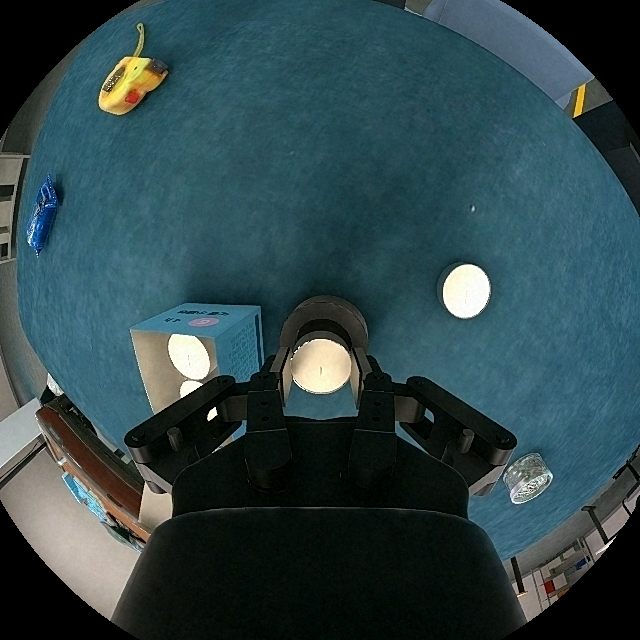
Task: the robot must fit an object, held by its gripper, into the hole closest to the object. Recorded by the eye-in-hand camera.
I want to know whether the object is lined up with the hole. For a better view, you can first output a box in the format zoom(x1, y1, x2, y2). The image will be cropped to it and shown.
zoom(280, 300, 390, 410)
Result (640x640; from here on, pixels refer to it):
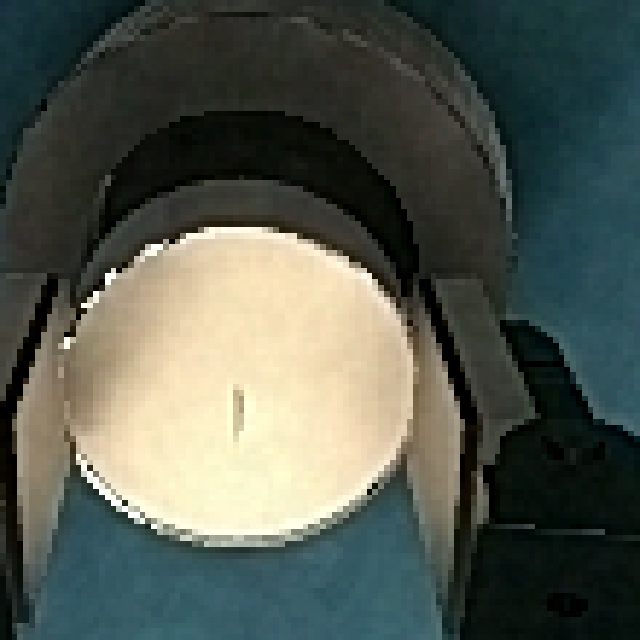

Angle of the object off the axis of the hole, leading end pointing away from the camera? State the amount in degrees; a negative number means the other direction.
3

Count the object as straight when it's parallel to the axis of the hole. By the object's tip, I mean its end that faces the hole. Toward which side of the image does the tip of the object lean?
Left

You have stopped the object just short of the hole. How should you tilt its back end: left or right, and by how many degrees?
Left, 8°

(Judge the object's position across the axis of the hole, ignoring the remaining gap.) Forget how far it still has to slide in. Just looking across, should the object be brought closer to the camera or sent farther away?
closer

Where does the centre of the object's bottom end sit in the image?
x=239, y=334

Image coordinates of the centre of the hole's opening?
x=249, y=270

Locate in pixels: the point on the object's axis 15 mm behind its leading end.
x=239, y=396

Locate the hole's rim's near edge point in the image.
x=299, y=117

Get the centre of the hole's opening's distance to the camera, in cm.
17.3 cm

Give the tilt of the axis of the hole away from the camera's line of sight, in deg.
25°

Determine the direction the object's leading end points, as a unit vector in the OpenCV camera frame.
[0.00, -0.30, 0.95]

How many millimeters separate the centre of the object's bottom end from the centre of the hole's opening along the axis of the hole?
8.4 mm

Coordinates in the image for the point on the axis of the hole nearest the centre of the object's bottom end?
x=239, y=300

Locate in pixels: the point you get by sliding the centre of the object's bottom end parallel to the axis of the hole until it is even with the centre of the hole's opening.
x=249, y=303

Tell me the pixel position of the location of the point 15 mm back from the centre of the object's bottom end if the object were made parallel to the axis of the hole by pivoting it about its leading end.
x=218, y=396
